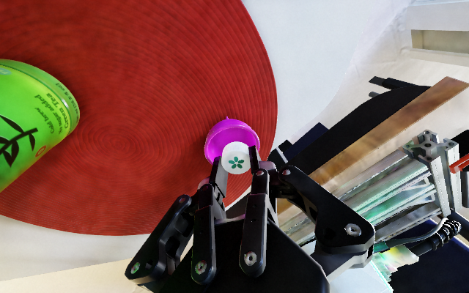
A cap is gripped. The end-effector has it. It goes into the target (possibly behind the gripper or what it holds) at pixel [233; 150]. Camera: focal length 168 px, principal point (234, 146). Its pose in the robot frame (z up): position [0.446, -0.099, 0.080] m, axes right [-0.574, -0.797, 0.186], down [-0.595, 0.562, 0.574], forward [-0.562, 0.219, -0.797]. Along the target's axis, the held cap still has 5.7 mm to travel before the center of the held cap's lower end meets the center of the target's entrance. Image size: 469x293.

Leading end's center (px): (236, 153)
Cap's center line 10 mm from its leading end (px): (236, 159)
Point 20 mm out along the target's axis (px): (236, 162)
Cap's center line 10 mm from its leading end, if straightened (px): (238, 159)
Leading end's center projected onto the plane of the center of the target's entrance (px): (235, 150)
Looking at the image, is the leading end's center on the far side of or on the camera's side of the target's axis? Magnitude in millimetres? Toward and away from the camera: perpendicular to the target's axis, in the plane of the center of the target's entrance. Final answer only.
1.5 mm to the far side
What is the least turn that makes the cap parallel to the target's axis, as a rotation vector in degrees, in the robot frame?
[8, -10, 0]
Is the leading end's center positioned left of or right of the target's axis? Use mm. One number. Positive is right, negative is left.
+2.7
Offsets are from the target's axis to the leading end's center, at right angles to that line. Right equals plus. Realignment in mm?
-2.7 mm
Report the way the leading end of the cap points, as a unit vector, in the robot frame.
[-0.18, -0.14, -0.97]
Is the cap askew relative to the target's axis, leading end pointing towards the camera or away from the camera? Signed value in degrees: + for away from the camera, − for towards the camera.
+6.5
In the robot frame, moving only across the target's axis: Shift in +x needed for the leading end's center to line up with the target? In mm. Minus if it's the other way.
+2.4
